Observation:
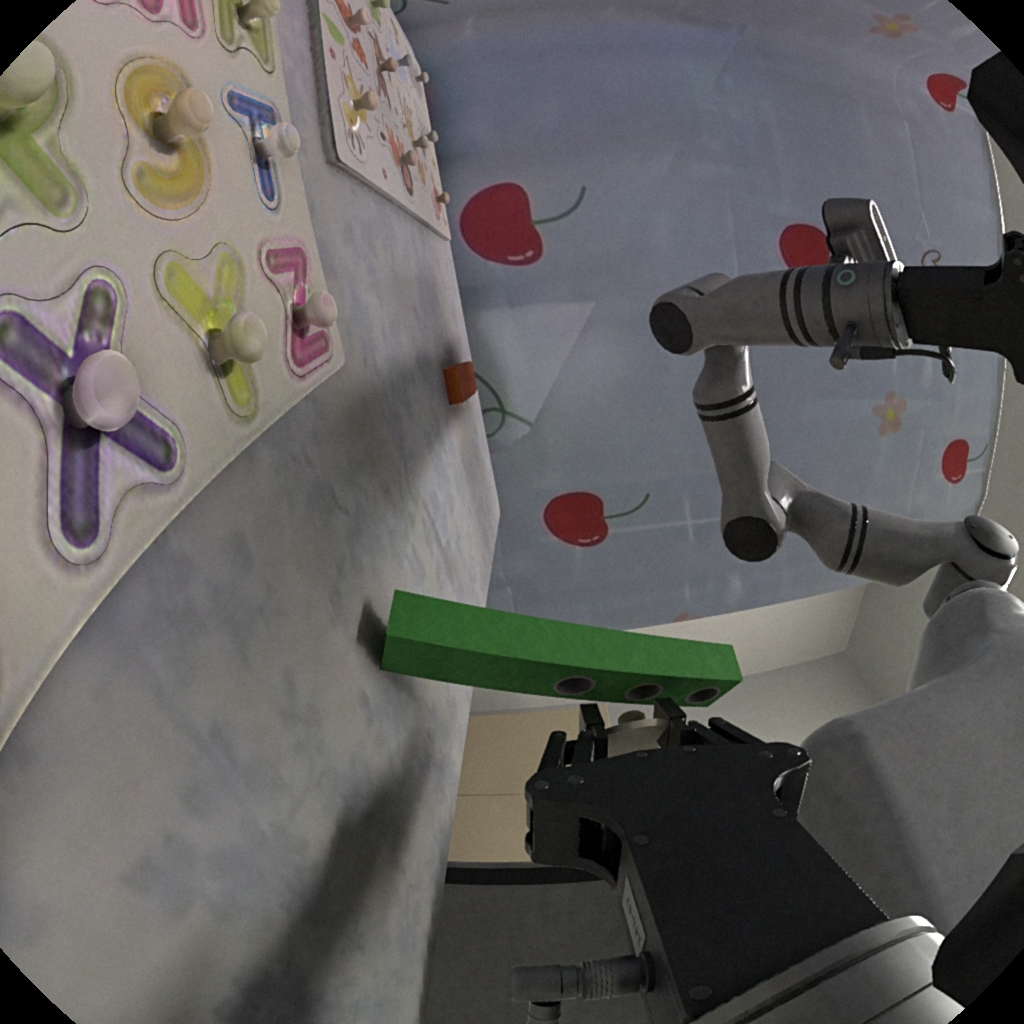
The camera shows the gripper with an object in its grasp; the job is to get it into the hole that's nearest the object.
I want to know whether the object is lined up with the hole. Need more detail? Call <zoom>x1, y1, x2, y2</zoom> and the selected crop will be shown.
<zoom>570, 650, 690, 770</zoom>
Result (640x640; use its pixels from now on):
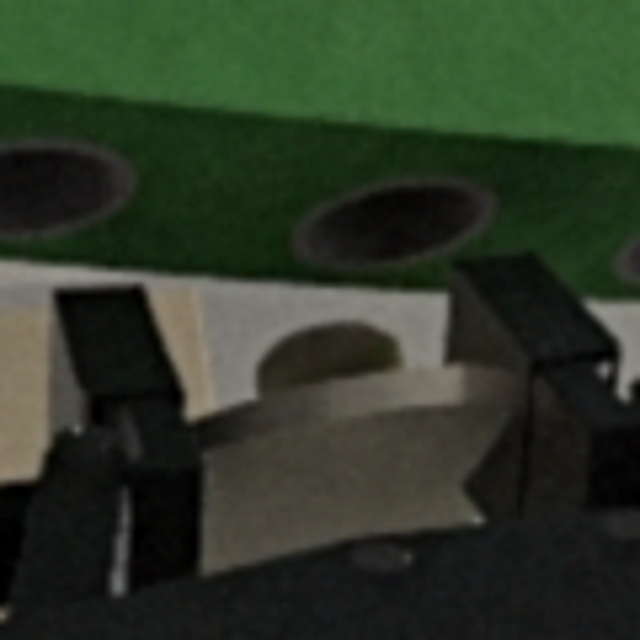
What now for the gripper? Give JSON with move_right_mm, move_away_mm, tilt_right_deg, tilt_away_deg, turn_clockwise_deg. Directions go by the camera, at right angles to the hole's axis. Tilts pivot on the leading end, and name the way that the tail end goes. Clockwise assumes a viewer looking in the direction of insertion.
{"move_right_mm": 7.2, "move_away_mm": -3.1, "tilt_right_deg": 0, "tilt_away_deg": 0, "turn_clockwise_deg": 0}
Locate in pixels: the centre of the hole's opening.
(394, 225)
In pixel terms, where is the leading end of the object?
(323, 334)
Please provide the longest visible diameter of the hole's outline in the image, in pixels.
182
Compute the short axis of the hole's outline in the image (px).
72
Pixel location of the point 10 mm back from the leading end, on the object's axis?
(340, 444)
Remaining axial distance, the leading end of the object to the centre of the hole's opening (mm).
7.4 mm
